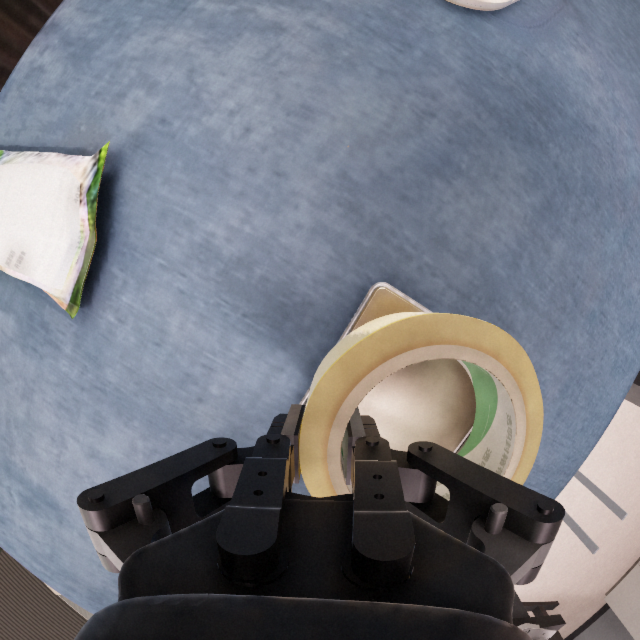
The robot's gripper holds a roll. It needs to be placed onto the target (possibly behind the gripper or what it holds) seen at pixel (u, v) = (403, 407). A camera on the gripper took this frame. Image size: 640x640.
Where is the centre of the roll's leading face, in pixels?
(409, 413)
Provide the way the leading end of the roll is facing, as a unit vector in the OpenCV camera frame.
[0.03, -0.04, 1.00]
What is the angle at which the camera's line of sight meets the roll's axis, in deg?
23
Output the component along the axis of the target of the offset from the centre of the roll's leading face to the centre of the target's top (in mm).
9.3
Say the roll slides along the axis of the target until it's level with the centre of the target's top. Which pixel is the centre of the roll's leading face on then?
(404, 406)
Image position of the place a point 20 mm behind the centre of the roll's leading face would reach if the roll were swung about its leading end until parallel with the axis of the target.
(420, 431)
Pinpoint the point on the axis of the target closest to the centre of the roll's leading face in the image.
(408, 414)
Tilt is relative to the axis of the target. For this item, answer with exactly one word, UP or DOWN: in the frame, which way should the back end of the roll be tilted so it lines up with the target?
DOWN
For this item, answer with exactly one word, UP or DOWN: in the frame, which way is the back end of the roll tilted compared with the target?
UP
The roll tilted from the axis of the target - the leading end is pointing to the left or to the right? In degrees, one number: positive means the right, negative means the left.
+4
